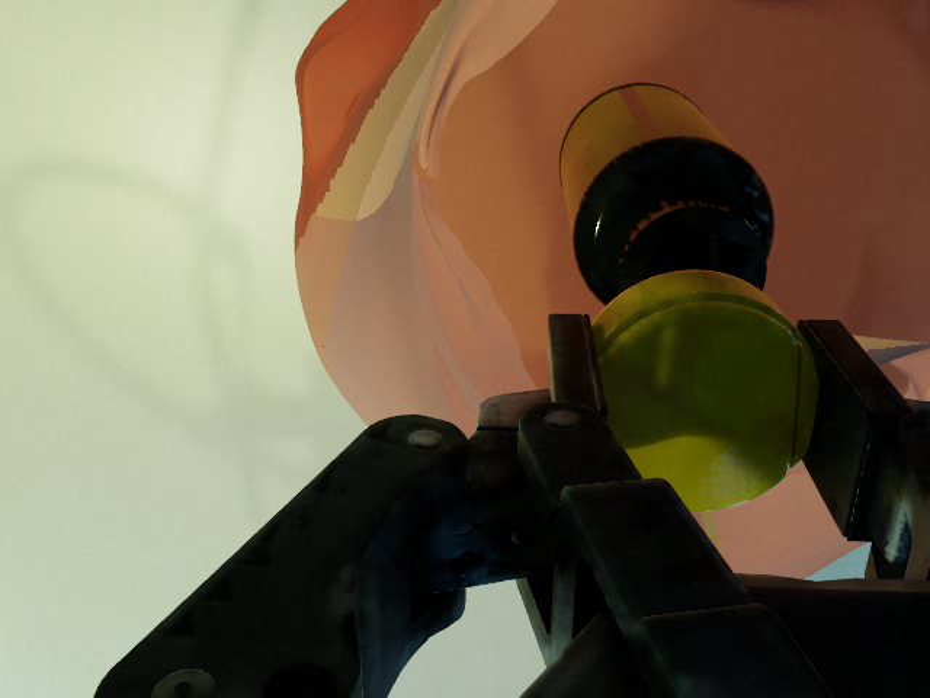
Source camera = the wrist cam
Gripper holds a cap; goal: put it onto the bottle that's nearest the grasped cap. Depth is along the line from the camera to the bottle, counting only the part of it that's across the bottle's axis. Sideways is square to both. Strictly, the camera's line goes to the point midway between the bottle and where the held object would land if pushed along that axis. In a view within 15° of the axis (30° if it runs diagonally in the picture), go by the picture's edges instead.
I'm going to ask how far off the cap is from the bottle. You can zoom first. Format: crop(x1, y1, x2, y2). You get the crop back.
crop(510, 170, 900, 560)
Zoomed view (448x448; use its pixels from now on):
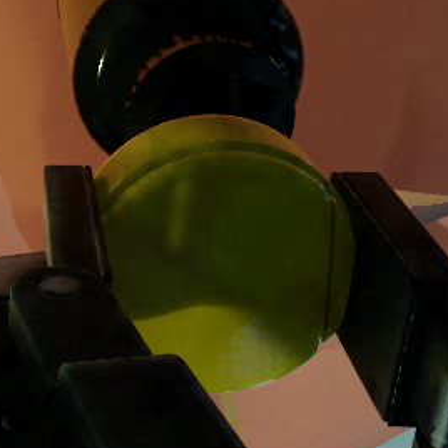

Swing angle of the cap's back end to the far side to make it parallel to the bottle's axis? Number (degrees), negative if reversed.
+1

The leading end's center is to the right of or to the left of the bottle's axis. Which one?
Left

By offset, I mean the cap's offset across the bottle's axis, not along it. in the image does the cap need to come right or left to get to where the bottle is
right

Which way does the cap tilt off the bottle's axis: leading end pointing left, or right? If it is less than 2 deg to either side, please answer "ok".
ok
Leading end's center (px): [201, 232]
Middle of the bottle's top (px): [210, 122]
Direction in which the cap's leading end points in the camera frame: [0.03, -0.42, 0.91]
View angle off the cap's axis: 28 deg
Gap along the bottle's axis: 44 mm
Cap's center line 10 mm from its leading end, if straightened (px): [212, 263]
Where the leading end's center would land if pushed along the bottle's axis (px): [163, 130]
